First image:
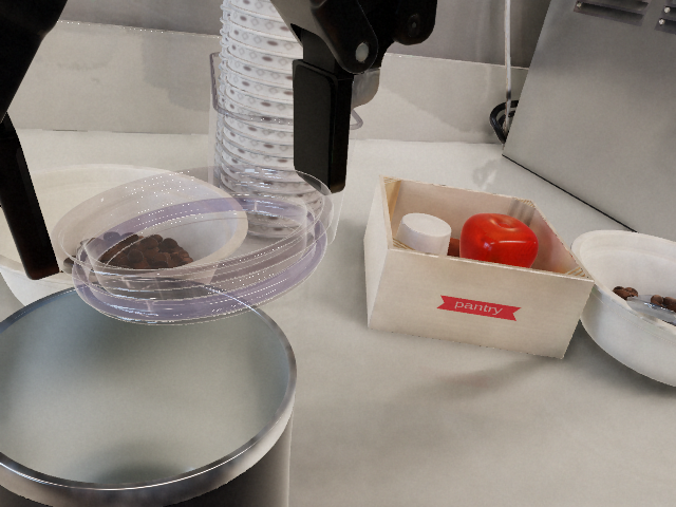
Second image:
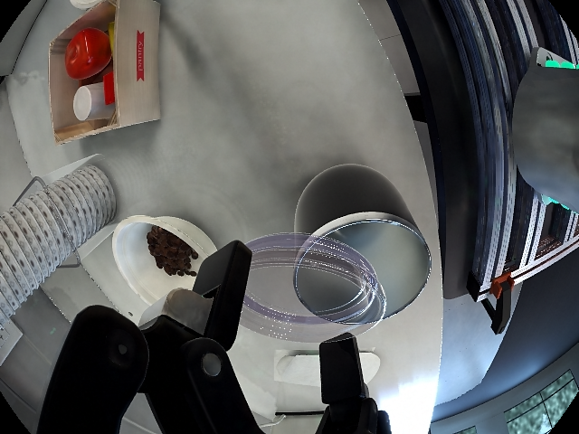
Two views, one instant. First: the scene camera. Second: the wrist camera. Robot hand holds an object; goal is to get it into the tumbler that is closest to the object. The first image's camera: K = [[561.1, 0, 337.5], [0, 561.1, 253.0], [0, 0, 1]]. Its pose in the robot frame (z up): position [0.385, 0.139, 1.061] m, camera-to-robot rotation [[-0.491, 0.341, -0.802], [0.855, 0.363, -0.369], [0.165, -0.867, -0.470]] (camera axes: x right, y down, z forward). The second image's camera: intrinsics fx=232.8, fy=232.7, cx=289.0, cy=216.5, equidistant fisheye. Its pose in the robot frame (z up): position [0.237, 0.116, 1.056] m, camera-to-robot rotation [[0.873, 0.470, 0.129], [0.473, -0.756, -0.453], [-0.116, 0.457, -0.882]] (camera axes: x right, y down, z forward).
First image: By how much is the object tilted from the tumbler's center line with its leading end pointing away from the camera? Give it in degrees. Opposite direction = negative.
-5
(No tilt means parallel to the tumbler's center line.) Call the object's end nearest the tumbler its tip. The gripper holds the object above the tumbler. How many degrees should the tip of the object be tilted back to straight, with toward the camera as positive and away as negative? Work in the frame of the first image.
-5°
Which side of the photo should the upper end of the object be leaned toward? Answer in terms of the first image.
The right.
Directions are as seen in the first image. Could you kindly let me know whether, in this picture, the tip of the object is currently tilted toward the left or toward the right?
The tip is tilted toward the right.
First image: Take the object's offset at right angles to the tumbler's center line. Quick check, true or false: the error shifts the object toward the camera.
False
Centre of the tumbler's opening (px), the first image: (143, 358)
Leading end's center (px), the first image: (206, 260)
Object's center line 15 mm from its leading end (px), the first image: (197, 214)
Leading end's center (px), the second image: (300, 282)
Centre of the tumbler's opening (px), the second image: (364, 282)
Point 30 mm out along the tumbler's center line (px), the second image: (372, 326)
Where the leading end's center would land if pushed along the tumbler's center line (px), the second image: (302, 268)
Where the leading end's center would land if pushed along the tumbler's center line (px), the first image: (204, 290)
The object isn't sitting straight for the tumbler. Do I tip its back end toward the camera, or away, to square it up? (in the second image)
Toward
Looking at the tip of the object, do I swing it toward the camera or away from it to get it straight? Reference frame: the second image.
Away
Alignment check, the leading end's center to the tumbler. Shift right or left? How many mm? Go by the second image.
Right, 33 mm
